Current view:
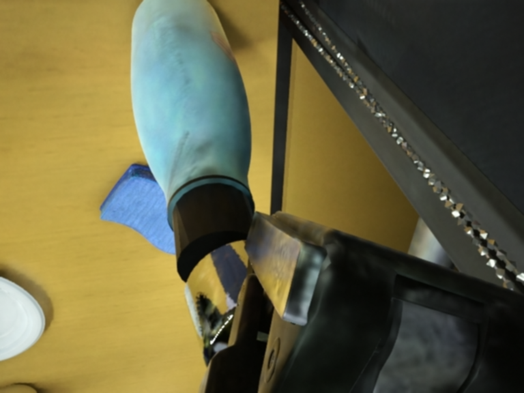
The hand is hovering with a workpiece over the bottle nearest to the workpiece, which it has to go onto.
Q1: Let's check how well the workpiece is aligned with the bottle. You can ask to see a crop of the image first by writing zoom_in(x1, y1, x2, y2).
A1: zoom_in(140, 160, 360, 380)
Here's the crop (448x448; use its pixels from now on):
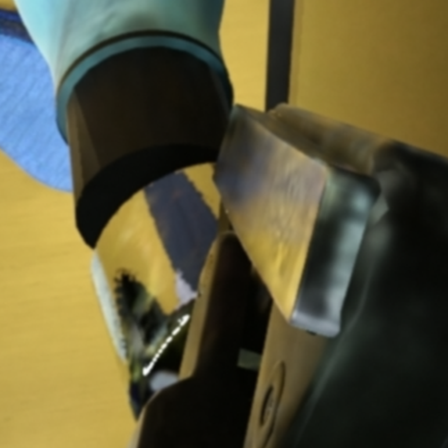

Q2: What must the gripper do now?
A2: Tilt the workpiece's back end 9 degrees to the left and 8 degrees further from the camera, pivoting on its leading end. Shift the workpiece 0.0043 m to the left. Then guide it straight on.
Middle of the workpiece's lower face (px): x=198, y=254
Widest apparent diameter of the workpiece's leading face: 222 px
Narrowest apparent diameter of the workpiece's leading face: 161 px
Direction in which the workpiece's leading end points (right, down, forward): [-0.35, -0.47, 0.81]
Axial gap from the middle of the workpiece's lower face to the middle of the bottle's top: 0.0124 m
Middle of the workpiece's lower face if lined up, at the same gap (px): x=175, y=261
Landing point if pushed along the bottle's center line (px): x=187, y=202
